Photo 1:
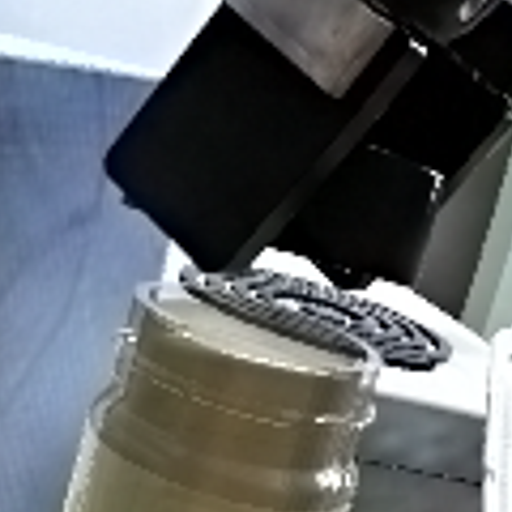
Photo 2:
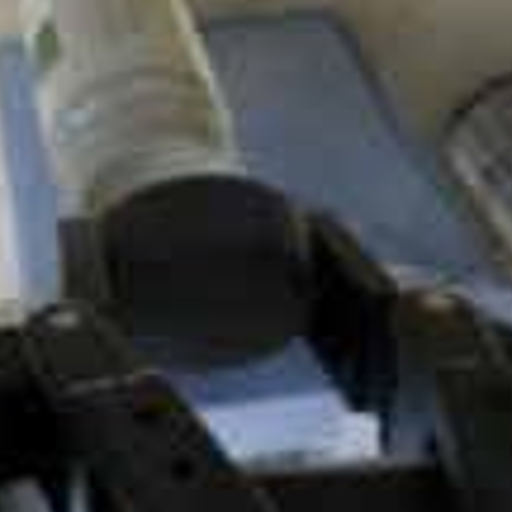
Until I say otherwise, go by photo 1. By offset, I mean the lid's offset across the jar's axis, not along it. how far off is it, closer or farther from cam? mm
closer, 4.3 mm

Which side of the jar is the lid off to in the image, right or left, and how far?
Left, 1.6 mm

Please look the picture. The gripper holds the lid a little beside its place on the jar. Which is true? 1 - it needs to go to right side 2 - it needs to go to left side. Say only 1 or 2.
1

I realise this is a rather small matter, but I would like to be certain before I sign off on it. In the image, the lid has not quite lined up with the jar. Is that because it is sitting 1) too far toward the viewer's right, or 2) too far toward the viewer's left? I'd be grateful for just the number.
2

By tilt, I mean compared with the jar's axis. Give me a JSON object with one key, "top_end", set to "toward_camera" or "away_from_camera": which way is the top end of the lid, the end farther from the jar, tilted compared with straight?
{"top_end": "away_from_camera"}

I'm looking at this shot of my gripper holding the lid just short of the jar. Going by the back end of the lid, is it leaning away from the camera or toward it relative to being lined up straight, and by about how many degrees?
Away from the camera, 7°

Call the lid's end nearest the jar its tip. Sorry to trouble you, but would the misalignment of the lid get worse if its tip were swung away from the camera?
No
